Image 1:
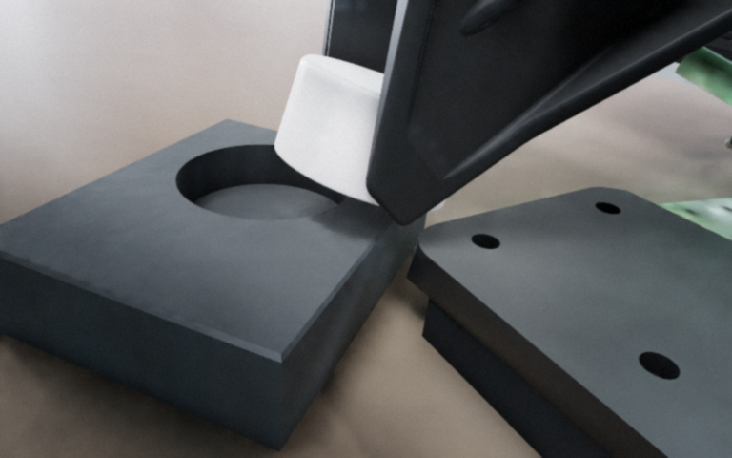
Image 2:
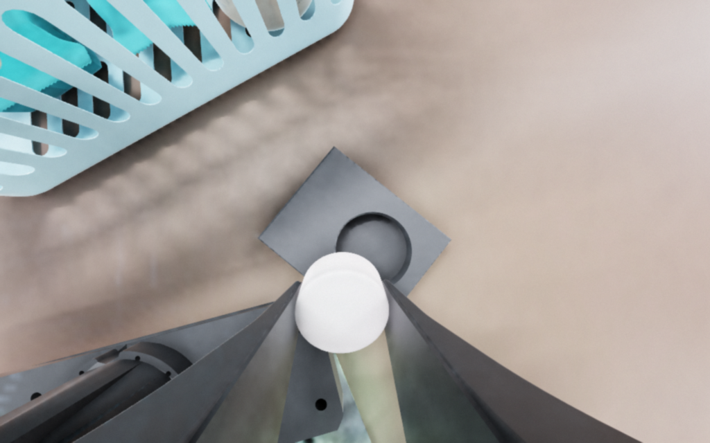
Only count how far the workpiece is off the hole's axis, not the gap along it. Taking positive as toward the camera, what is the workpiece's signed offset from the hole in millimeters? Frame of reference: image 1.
+11.2 mm
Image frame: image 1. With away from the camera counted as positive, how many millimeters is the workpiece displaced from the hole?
-11.2 mm
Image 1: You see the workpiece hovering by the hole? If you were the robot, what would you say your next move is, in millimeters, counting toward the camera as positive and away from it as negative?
-11.2 mm
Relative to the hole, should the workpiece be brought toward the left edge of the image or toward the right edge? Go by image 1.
It should be brought toward the left edge.
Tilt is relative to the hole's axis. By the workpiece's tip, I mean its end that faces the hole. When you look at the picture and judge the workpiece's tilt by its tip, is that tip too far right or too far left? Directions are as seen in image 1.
The tip is too far left.
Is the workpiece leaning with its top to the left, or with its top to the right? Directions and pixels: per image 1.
Top to the right
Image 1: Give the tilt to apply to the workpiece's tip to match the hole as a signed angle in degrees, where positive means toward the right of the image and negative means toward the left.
+15°
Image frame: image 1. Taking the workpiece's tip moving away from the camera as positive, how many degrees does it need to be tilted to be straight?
7°
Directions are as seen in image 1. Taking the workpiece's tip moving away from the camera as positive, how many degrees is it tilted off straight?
-7°
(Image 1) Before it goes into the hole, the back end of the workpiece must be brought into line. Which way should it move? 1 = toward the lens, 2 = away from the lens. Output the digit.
1
